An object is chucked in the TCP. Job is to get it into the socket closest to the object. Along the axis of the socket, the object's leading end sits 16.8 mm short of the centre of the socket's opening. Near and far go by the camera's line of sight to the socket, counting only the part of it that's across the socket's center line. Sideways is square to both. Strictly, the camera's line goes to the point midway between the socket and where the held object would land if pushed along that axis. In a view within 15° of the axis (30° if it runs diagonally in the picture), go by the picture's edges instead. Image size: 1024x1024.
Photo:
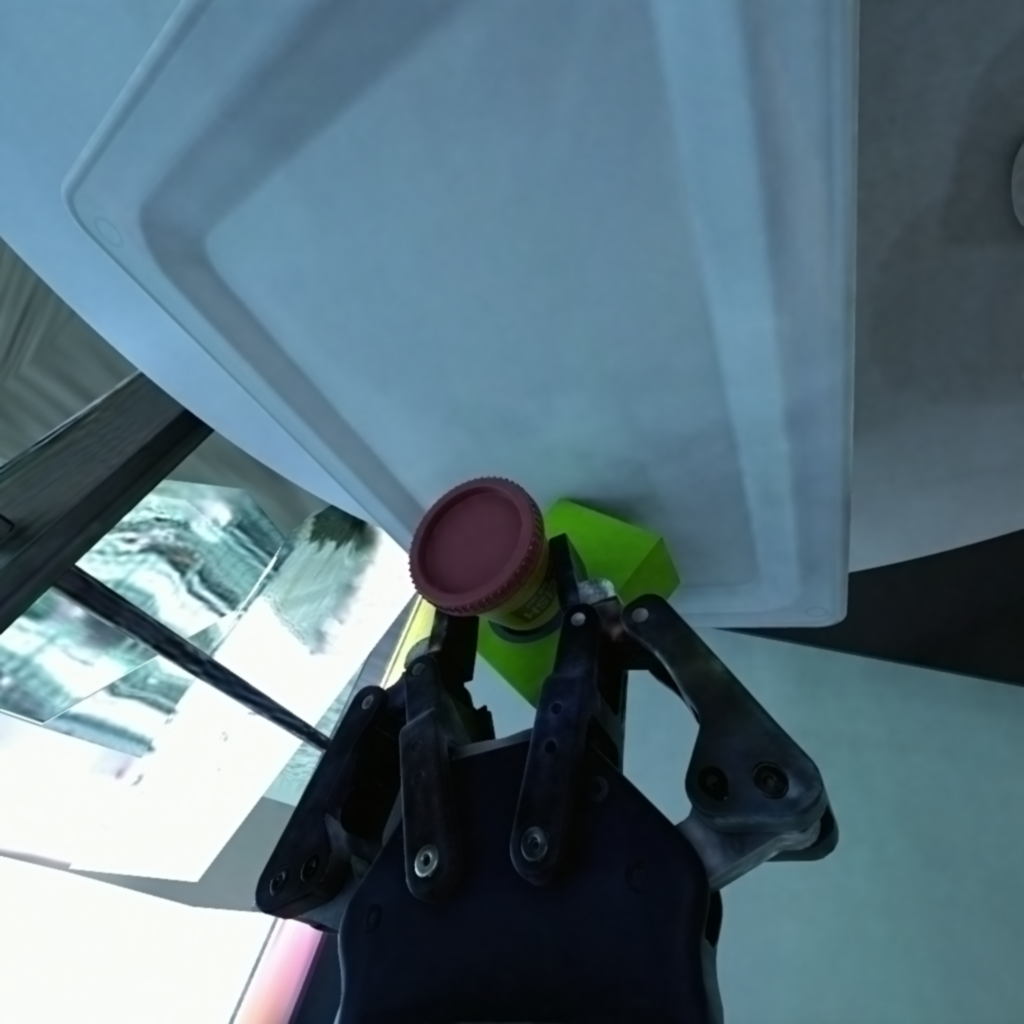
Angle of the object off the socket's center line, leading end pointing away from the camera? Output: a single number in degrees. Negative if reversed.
11

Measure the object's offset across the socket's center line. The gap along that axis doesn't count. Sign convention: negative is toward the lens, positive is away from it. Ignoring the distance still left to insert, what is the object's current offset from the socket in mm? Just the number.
-11.4

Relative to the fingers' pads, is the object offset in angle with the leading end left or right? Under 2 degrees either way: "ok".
ok
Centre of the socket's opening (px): (531,595)
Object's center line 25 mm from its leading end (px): (501,566)
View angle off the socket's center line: 43 degrees
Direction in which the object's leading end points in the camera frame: [0.44, 0.49, 0.75]
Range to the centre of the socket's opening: 21.4 cm
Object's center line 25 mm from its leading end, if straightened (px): (500,555)
